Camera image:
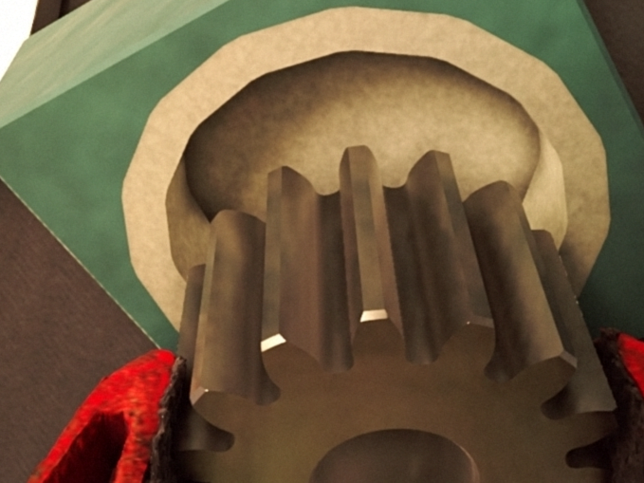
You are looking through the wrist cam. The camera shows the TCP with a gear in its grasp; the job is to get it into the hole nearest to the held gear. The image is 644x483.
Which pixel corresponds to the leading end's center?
[373, 299]
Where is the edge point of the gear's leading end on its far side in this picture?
[382, 426]
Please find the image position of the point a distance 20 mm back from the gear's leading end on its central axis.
[388, 441]
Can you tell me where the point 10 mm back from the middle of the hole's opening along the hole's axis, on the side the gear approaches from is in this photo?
[369, 286]
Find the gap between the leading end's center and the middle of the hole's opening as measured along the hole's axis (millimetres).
5.5 mm
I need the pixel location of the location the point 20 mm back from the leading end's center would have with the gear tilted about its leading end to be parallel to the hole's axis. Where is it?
[383, 441]
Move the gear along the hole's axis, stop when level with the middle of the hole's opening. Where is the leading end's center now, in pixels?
[370, 267]
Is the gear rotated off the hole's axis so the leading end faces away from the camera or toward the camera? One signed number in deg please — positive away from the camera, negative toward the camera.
0
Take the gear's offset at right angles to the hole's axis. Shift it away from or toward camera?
Toward
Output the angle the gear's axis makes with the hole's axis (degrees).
1°
